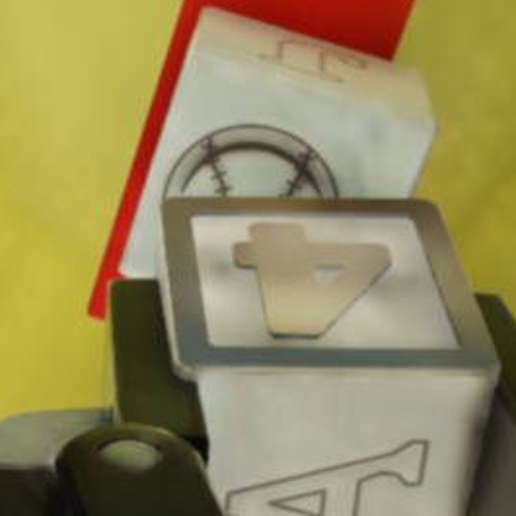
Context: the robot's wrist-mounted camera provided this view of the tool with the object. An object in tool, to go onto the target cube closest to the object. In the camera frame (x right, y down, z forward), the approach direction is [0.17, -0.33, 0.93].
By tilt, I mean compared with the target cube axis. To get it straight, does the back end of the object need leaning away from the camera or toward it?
Toward the camera
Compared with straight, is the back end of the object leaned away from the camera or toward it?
Away from the camera
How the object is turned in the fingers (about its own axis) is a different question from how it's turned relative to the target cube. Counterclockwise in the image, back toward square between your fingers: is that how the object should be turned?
No
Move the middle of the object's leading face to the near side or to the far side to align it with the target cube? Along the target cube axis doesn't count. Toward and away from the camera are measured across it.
Near side
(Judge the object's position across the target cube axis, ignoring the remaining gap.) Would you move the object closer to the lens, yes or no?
Yes
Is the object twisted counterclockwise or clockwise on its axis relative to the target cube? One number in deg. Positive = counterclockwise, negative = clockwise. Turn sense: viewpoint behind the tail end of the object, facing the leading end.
14
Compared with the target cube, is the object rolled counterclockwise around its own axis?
Yes
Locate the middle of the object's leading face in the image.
(284, 314)
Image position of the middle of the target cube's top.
(272, 204)
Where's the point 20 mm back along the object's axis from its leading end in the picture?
(311, 426)
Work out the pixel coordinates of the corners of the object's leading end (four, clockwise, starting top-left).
(157, 194), (436, 194), (400, 423), (146, 422)
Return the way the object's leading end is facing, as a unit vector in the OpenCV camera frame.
[0.01, -0.53, 0.85]
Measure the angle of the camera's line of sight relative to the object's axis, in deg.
35
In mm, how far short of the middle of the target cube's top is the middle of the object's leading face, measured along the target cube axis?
17 mm
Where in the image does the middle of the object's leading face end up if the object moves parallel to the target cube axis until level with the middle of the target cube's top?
(287, 265)
